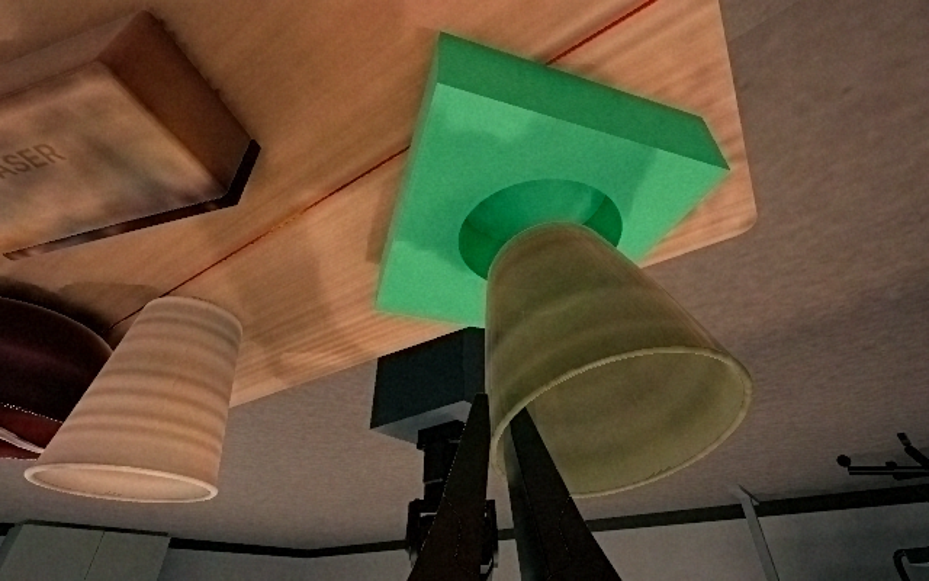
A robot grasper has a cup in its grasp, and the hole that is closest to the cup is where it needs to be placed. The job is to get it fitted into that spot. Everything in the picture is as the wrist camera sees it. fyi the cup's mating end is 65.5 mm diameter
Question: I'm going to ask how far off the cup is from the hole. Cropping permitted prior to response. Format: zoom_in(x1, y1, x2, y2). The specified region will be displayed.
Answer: zoom_in(290, 90, 710, 510)
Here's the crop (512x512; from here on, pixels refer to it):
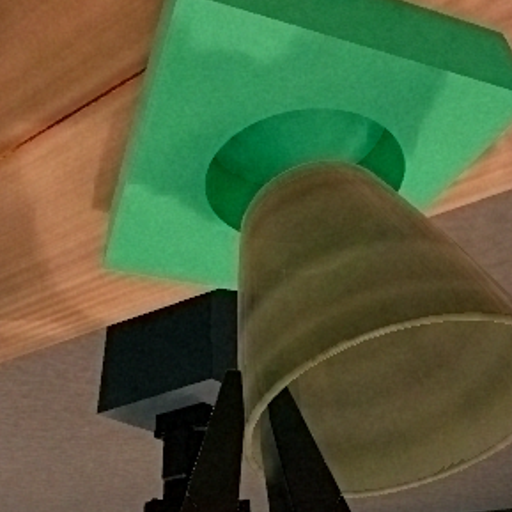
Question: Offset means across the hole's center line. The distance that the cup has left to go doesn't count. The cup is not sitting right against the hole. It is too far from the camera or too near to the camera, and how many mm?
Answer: Too far from the camera, by 11.0 mm.
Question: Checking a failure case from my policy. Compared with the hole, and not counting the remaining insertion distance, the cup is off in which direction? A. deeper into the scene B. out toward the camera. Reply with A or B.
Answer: A
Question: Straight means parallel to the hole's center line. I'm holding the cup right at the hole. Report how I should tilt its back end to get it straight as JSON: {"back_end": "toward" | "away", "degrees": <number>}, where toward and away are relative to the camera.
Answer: {"back_end": "away", "degrees": 12}
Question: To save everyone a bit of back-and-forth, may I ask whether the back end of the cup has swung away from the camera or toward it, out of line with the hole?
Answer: Toward
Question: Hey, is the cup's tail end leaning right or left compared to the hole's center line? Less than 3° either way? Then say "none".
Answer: Right
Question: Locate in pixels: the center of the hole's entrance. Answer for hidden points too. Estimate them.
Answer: (303, 185)
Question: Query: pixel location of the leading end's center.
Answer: (312, 221)
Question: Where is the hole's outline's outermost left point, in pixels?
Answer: (207, 200)
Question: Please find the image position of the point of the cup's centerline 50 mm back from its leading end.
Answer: (358, 326)
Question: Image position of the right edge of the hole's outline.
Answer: (405, 169)
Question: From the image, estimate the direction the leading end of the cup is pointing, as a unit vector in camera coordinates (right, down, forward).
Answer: [-0.13, -0.65, 0.75]
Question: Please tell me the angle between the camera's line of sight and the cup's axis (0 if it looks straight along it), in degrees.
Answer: 42°
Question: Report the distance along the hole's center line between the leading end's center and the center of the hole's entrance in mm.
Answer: 8.1 mm
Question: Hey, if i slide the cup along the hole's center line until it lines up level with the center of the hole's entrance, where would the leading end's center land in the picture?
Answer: (310, 203)
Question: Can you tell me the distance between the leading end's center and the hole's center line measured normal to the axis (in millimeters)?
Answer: 11.1 mm
